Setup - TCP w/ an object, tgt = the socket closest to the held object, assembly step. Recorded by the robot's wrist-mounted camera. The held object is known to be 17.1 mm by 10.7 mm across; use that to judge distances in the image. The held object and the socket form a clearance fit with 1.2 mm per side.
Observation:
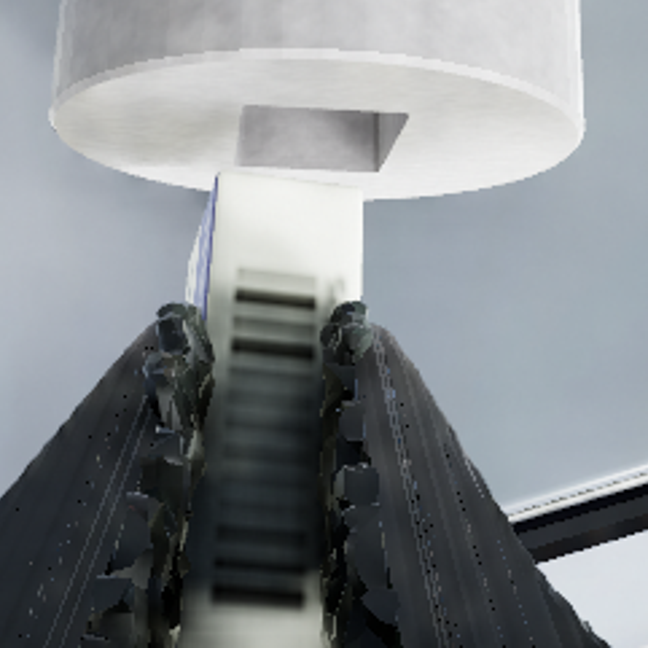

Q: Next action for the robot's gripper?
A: Tilt the object's tail end 13° away from the viewer, pivoting on its leading end. Turn it 6° anticlockwise, as seen from its tail end. Move the object 3.3 mm to the right and 6.6 mm away from the viewer. Then slide it straight in.
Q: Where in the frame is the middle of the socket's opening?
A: x=315, y=141
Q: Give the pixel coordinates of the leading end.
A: x=271, y=223
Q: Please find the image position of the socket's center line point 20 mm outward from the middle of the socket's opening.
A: x=308, y=390
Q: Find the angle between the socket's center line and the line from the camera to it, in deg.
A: 75
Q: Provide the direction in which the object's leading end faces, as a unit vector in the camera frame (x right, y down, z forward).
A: [0.04, -0.83, 0.55]
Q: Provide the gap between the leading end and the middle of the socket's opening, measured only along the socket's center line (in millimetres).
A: 8.4
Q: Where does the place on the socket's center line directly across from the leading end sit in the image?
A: x=313, y=241
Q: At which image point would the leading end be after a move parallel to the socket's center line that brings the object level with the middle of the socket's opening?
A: x=275, y=118
